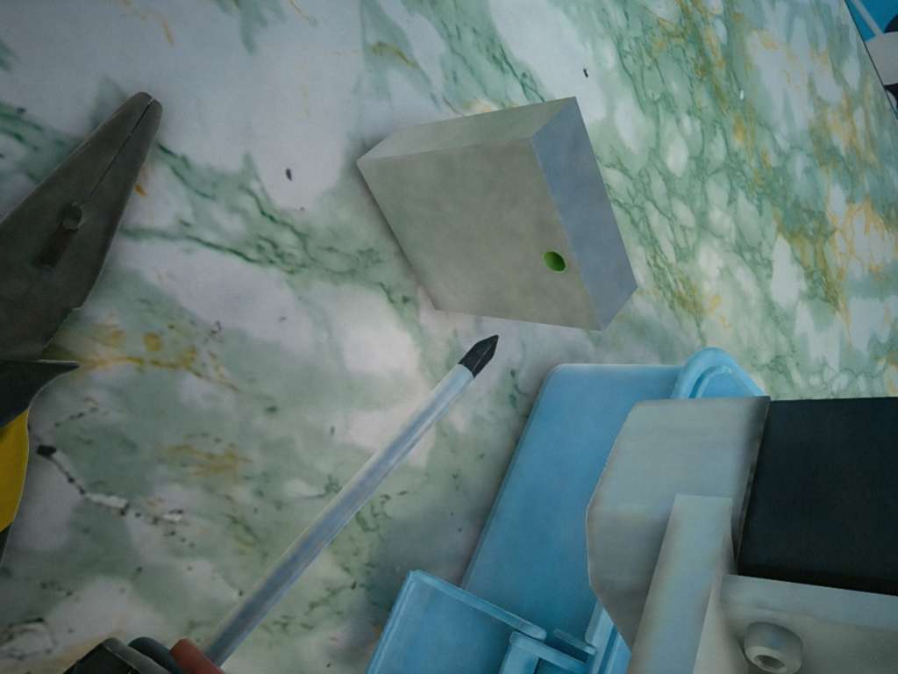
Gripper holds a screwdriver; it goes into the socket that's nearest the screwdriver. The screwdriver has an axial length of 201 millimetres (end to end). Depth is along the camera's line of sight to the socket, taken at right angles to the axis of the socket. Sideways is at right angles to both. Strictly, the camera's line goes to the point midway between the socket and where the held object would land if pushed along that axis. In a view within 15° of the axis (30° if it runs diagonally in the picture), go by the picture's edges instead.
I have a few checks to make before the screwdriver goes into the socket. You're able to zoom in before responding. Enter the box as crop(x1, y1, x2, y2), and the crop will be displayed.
crop(410, 230, 590, 410)
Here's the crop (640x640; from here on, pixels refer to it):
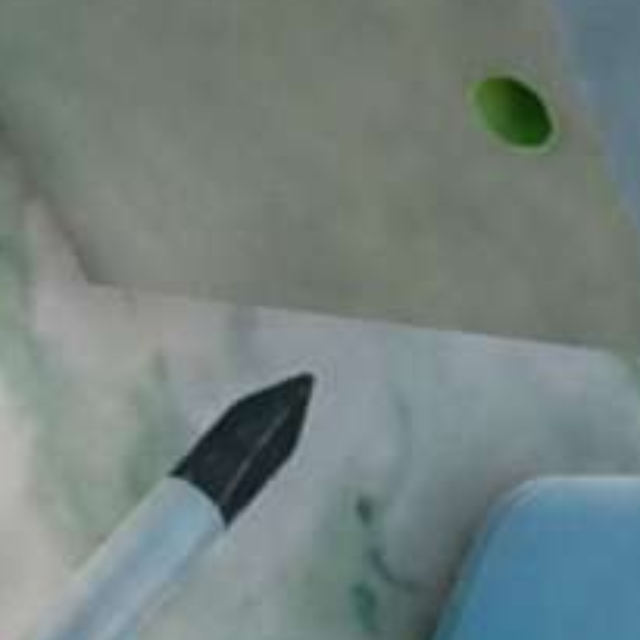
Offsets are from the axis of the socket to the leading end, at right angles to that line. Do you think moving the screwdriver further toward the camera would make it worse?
No
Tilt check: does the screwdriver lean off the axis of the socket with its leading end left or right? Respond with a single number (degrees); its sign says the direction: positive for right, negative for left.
+1
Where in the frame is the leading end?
(309, 377)
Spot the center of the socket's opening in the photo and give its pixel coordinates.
(513, 112)
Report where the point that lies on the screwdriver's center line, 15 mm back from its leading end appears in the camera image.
(192, 507)
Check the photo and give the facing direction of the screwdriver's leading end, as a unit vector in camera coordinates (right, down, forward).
[0.61, -0.63, 0.48]
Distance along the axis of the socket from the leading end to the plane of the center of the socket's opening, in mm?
23.0 mm
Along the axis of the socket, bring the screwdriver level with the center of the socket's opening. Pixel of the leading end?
(470, 194)
